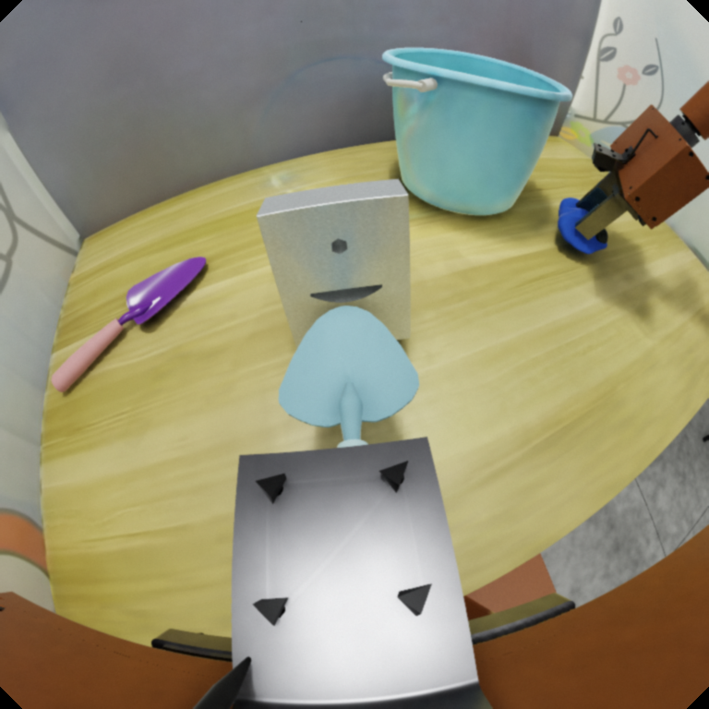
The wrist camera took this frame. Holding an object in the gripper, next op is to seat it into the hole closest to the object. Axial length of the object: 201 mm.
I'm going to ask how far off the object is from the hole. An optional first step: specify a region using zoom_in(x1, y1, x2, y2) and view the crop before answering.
zoom_in(240, 260, 460, 480)
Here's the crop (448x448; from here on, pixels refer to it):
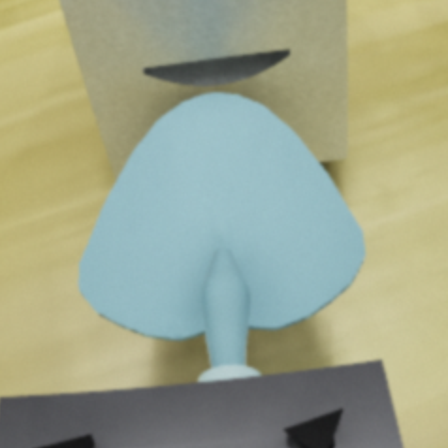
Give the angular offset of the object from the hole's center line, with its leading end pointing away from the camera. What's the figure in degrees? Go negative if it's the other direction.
-2
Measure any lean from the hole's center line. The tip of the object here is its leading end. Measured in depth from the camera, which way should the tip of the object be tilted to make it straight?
Away from the camera
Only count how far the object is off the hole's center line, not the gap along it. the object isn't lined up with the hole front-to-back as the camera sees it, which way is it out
back, away from the camera
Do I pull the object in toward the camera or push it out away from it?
Pull it in toward the camera, 5.9 mm.
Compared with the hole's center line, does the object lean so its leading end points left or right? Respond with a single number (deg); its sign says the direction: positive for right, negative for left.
-1
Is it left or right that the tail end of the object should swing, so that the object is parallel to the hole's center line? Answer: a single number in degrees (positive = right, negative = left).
-1
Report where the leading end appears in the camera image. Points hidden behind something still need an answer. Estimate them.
(210, 94)
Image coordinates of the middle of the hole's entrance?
(217, 71)
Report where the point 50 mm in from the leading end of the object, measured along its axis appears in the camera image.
(219, 209)
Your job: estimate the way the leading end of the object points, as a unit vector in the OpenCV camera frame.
[-0.07, -0.73, 0.68]
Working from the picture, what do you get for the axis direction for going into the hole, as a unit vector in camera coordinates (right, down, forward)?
[-0.06, -0.72, 0.70]
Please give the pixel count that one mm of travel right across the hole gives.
3.1
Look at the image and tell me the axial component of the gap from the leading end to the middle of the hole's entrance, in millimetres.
4.3 mm
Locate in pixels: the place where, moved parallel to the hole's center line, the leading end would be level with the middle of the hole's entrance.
(209, 86)
